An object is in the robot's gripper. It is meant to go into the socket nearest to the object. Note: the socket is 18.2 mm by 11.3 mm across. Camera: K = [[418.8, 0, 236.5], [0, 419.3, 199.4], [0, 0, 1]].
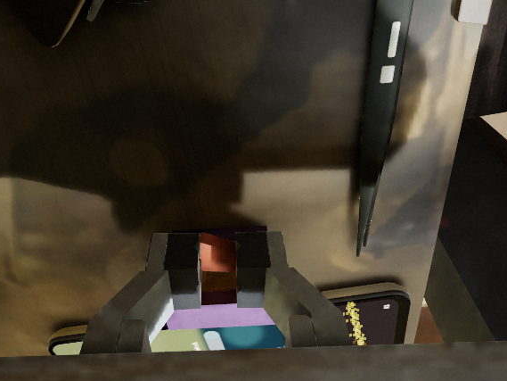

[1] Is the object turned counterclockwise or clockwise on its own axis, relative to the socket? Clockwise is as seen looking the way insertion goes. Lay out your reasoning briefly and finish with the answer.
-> Across its leading end, its midline runs from (200, 265) to (237, 267)
Matched to the socket, that would run from (200, 267) to (237, 265)
So it's rolled about 7° clockwise
So: clockwise
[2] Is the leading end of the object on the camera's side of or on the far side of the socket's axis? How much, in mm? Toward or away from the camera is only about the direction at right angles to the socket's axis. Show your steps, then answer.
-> Leading end at (219, 266), socket at (225, 274)
Gap along the axis ≈ 2.3 mm
Pushed straight in, it lands at (219, 270)
Its miss has a component of 4.6 px away from the camera
Scale that way ≈ 2.36 px/mm
Offset = 4.6 / 2.36 = 1.9 mm
So: far side, 1.9 mm
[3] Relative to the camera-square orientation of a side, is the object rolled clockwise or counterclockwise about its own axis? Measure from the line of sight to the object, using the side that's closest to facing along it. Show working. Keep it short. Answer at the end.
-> Across its leading end, its midline runs from (200, 265) to (237, 267)
Square to the camera, that would run from (200, 269) to (237, 263)
So it's rolled about 13° clockwise
So: clockwise
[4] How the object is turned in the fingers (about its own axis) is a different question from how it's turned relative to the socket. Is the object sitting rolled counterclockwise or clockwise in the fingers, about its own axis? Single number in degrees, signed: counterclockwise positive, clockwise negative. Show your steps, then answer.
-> Across its leading end, its midline runs from (200, 265) to (237, 267)
Square in the fingers, that would run from (200, 267) to (237, 265)
So it's rolled about 8° clockwise
So: -8
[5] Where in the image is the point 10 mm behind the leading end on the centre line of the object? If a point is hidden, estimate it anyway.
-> (216, 246)
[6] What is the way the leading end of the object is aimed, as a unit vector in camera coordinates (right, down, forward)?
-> [0.06, 0.75, 0.65]
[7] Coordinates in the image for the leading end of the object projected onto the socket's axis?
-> (224, 270)
